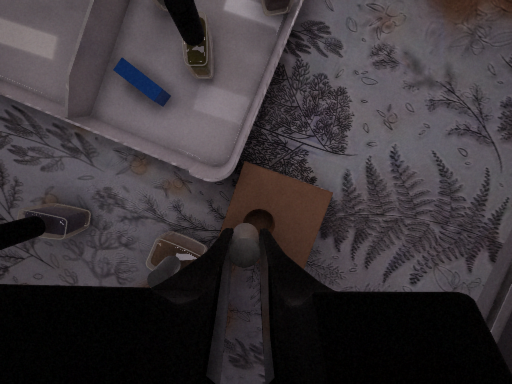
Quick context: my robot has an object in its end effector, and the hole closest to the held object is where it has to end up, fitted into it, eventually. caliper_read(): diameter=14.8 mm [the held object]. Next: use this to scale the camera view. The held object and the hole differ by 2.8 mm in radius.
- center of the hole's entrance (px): (258, 224)
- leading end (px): (245, 235)
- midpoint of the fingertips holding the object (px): (244, 224)
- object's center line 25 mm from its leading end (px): (244, 250)
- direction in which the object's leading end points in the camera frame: [-0.02, -0.12, 0.99]
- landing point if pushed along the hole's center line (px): (245, 226)
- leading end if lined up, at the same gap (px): (260, 233)
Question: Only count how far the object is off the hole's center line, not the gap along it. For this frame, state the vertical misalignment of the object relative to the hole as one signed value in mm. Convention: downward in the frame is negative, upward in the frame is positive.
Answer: -1.2 mm
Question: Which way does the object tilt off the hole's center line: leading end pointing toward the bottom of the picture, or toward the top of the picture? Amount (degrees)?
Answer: 0°
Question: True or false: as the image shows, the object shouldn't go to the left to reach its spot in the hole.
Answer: True
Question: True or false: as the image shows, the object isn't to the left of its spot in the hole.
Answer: False
